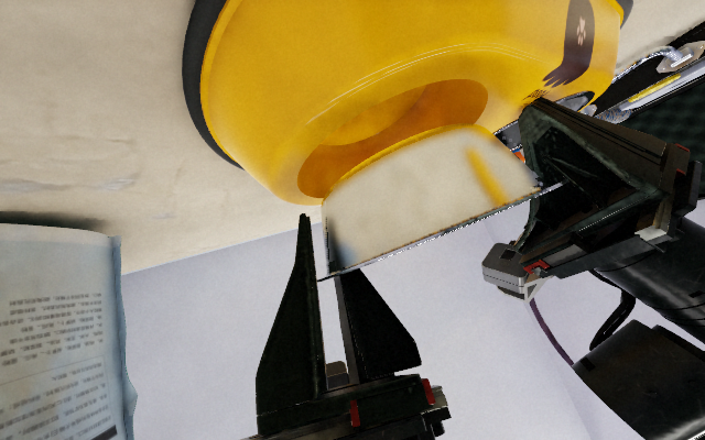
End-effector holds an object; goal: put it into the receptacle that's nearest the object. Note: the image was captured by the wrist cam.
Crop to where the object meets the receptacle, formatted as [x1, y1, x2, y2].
[170, 0, 580, 410]
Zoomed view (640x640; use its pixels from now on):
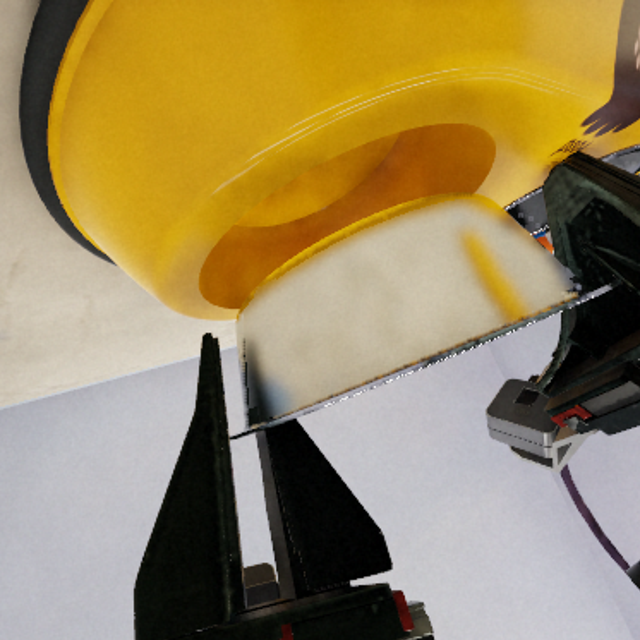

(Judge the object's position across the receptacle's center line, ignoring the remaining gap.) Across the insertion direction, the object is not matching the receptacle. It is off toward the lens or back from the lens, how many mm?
Toward the lens, 11 mm.

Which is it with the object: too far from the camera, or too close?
Too close to the camera, 11 mm.

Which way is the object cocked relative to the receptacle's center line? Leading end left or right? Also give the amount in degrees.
0°

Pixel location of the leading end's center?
[352, 270]

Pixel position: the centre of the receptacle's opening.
[340, 244]

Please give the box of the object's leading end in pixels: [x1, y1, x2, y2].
[239, 188, 477, 322]

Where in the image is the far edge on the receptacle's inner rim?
[355, 277]

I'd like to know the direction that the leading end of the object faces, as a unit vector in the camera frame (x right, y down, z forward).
[-0.37, -0.91, 0.16]

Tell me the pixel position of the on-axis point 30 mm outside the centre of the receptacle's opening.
[368, 307]

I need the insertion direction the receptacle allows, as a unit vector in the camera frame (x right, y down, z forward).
[-0.37, -0.92, 0.16]

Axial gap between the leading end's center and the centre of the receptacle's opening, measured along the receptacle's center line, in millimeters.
16 mm

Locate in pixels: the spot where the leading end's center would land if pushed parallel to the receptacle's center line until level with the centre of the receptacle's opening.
[337, 236]
